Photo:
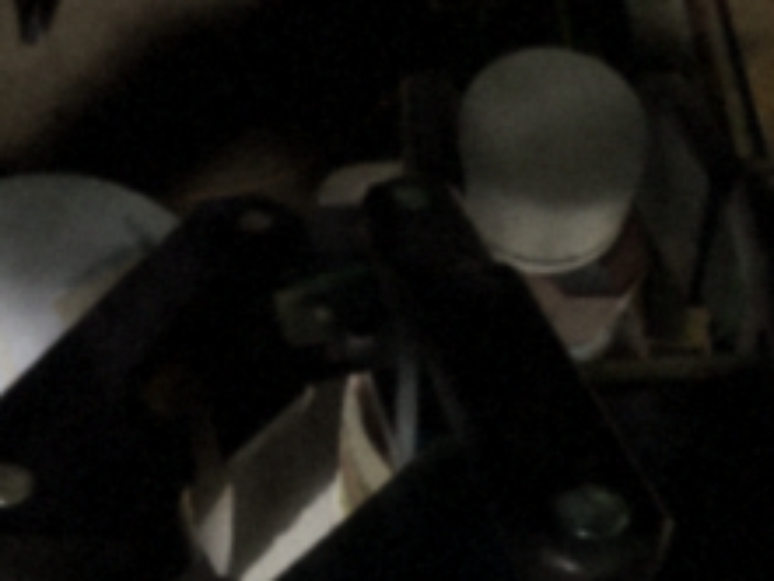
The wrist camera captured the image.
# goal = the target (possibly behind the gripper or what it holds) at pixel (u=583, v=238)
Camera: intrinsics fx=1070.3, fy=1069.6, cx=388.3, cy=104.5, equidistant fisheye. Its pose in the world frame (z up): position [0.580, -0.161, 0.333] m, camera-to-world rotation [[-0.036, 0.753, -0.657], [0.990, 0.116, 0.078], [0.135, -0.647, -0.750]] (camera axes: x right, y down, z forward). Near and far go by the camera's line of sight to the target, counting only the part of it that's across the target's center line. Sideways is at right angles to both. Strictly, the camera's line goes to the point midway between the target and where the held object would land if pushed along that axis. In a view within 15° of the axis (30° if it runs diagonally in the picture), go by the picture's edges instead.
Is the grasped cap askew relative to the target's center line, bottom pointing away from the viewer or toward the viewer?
away
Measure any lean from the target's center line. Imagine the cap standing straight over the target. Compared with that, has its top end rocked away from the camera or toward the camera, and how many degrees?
Toward the camera, 9.5 degrees.
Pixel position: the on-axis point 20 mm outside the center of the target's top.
(617, 169)
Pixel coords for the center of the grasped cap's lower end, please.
(537, 188)
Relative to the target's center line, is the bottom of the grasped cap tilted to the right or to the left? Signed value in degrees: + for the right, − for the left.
1.6
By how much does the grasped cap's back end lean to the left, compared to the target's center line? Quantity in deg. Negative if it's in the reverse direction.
1.6
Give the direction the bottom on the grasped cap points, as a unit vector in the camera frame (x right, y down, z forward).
[-0.04, 0.54, 0.84]
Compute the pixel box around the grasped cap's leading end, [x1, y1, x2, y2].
[446, 111, 627, 272]
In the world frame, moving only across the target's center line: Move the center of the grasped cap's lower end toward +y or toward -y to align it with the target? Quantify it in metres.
+y, 0.0107 m
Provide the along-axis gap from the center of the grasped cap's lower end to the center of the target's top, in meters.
0.0099 m
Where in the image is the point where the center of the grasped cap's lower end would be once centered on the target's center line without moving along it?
(600, 205)
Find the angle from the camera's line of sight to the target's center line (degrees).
38.0°
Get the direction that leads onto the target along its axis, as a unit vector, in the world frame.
[0.00, 0.00, -1.00]
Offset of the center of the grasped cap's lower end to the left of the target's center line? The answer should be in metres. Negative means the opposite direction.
0.0107
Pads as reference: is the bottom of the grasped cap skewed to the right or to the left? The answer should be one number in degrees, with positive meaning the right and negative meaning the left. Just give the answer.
-0.5
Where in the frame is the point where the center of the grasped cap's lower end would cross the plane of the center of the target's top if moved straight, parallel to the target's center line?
(523, 222)
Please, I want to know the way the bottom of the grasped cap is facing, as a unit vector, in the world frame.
[-0.14, 0.09, -0.99]
